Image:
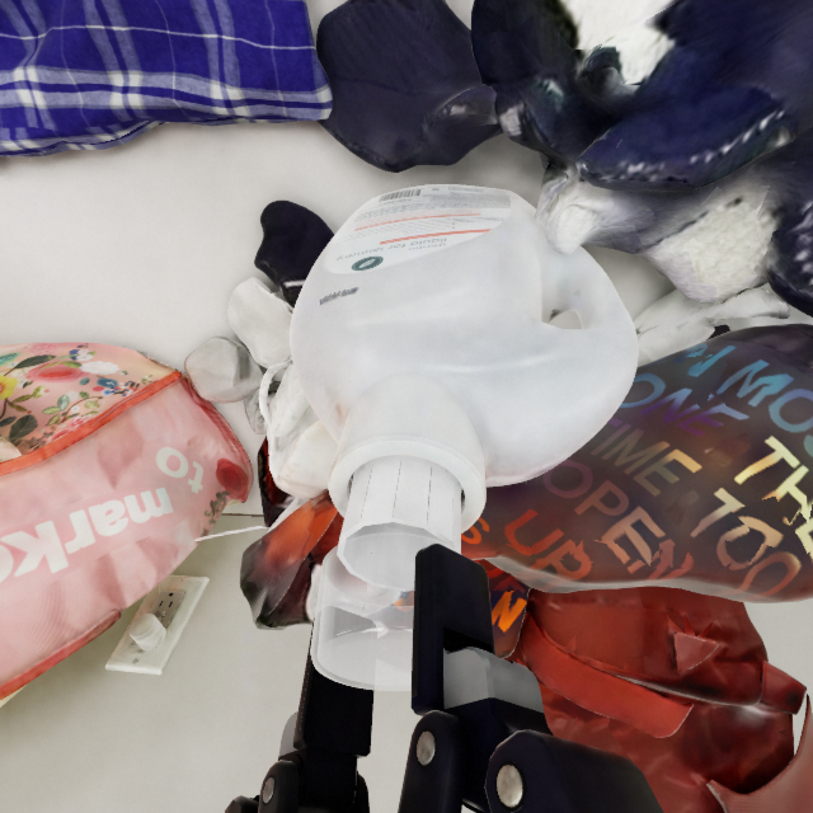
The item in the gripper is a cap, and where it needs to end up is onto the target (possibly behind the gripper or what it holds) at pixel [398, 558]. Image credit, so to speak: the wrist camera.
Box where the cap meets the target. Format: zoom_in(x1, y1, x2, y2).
zoom_in(260, 440, 540, 720)
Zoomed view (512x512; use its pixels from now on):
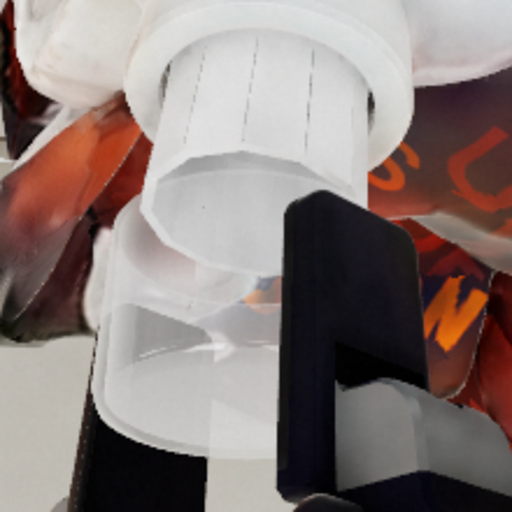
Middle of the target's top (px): [252, 216]
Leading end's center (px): [248, 244]
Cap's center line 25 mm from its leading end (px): [242, 403]
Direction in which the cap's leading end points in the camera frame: [0.02, -0.66, 0.75]
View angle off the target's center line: 57°
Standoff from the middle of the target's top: 5.2 mm
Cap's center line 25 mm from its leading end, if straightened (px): [227, 398]
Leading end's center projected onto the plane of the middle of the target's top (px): [251, 217]

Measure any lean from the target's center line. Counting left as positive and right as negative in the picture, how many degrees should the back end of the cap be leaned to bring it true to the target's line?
5°

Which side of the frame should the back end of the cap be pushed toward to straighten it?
Left

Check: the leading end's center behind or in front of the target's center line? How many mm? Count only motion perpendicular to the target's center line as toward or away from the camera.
Behind, 0.5 mm

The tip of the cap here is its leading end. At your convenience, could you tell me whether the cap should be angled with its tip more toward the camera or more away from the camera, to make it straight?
Away

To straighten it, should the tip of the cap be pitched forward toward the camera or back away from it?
The tip should be pitched back away from the camera.
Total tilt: 6°
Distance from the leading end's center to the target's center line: 0.5 mm
